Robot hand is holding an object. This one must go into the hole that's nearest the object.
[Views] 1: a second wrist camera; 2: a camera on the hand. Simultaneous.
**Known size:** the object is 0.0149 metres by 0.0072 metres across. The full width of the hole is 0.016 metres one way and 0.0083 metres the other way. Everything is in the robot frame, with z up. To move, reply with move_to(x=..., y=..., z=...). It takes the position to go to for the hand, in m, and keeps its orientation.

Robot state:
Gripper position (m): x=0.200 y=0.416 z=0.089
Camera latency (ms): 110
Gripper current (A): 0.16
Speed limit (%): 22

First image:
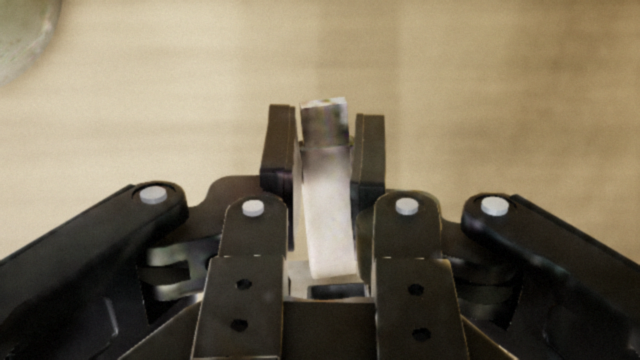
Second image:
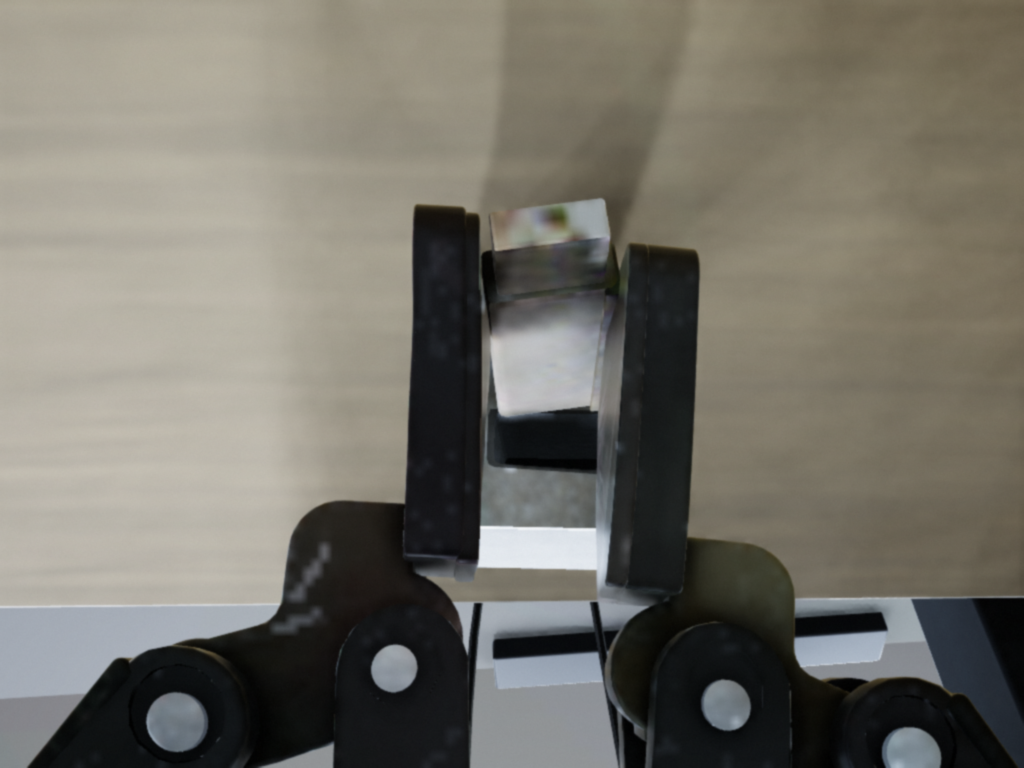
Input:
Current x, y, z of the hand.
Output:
x=0.200 y=0.416 z=0.089
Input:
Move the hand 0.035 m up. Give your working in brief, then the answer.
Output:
Now at x=0.200 y=0.416 z=0.089
Move by x=0.000 y=0.000 z=0.035
x: 0.200 + 0.000 = 0.200
y: 0.416 + 0.000 = 0.416
z: 0.089 + 0.035 = 0.124
So: move_to(x=0.200, y=0.416, z=0.124)
